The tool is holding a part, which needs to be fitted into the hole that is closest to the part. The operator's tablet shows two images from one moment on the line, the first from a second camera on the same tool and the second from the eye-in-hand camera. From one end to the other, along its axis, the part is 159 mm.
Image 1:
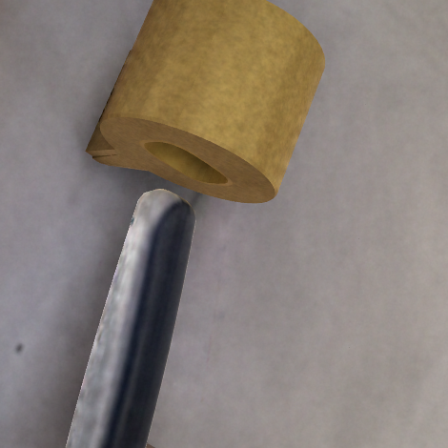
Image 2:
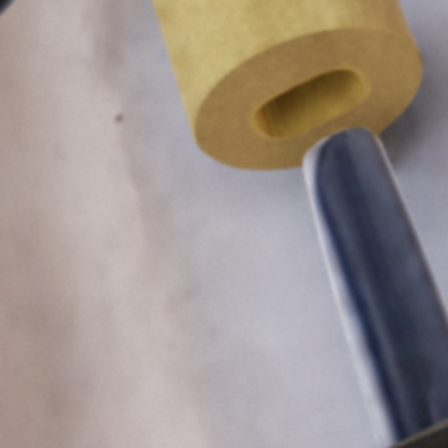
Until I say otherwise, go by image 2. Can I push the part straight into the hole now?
Not yet. Tilt the part's rear end 11 degrees away from the camera, pivoting on its leading end. Move the part 2 mm left and 2 mm towards the camera. Then slide it straight in.
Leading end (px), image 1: (171, 195)
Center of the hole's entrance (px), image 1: (186, 163)
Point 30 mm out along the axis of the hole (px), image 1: (127, 306)
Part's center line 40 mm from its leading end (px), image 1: (118, 397)
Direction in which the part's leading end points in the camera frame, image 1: [0.24, -0.91, 0.33]
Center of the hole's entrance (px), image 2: (310, 104)
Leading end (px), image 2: (337, 140)
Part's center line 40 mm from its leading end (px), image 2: (408, 359)
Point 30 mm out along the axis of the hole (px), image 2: (370, 274)
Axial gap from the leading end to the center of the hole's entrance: 6 mm
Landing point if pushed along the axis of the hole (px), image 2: (325, 107)
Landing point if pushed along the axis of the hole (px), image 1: (183, 166)

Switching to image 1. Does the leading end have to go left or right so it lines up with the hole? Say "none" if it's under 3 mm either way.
none

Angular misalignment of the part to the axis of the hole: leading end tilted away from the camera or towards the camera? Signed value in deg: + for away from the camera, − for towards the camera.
9

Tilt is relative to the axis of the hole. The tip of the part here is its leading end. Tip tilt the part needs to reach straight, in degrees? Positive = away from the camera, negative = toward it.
-9°
